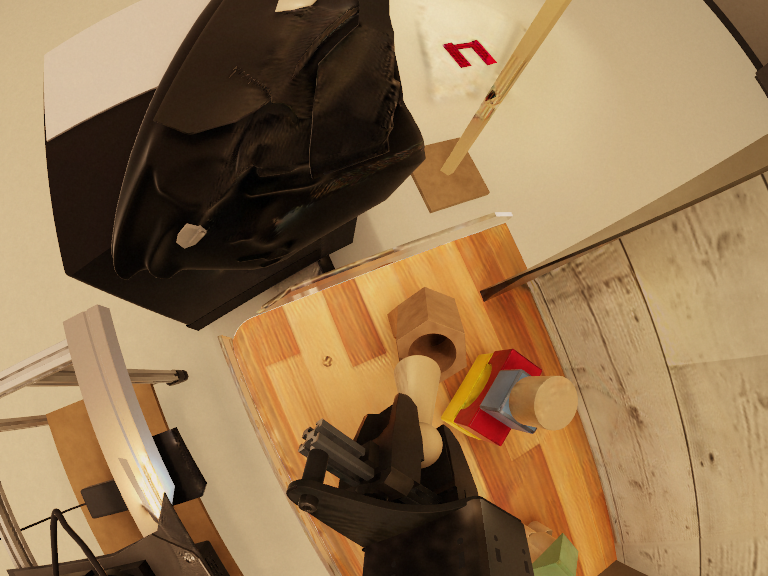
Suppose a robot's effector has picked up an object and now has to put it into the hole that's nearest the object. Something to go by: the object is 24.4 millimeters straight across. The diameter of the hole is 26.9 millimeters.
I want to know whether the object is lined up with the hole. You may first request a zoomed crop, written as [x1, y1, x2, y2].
[330, 280, 480, 430]
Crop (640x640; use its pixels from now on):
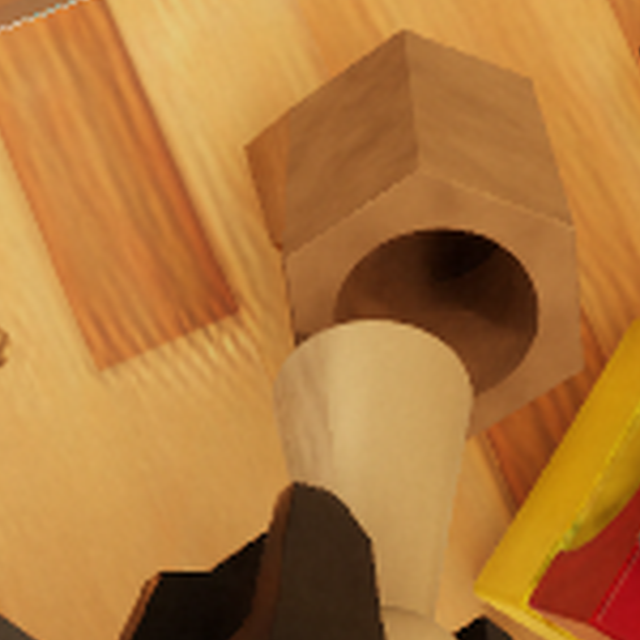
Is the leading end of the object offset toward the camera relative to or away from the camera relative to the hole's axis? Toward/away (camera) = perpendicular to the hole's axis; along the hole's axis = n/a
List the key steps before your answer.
Leading end at (371,398), hole at (436,319)
Gap along the axis ≈ 15.6 mm
Pushed straight in, it lands at (369,332)
Its miss has a component of 7.6 px away from the camera
Scale that way ≈ 6.52 px/mm
Offset = 7.6 / 6.52 = 1.2 mm
Final answer: away
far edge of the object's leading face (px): (378,472)
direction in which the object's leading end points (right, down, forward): [0.06, -0.43, 0.90]
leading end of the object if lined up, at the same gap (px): (443,385)
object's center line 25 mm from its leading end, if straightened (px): (375,525)
